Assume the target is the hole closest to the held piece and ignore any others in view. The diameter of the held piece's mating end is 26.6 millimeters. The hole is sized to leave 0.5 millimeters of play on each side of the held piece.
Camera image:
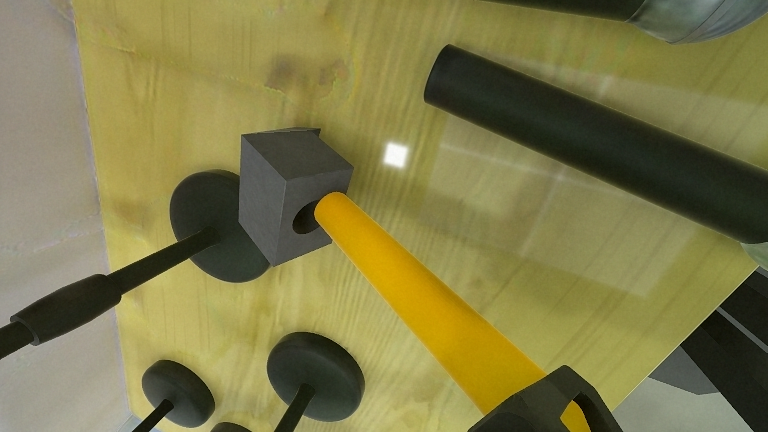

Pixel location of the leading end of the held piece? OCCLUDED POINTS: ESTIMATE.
(328, 205)
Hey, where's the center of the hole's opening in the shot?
(311, 217)
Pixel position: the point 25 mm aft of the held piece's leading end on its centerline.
(352, 230)
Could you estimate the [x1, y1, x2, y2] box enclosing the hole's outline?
[292, 199, 329, 234]
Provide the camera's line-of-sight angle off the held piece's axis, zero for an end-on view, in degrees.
55°
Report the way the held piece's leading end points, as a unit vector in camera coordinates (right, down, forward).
[-0.67, -0.61, 0.43]
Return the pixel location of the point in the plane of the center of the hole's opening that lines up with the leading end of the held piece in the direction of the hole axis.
(328, 205)
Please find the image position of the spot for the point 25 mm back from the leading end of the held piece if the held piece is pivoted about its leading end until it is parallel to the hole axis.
(353, 229)
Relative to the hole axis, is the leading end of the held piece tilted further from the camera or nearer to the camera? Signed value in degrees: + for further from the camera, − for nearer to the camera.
+1
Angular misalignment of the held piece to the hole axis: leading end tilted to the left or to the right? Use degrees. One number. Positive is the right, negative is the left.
+1
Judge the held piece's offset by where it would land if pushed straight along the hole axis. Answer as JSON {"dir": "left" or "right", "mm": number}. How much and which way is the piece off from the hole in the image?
{"dir": "right", "mm": 13}
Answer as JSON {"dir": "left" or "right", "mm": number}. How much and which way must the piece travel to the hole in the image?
{"dir": "left", "mm": 13}
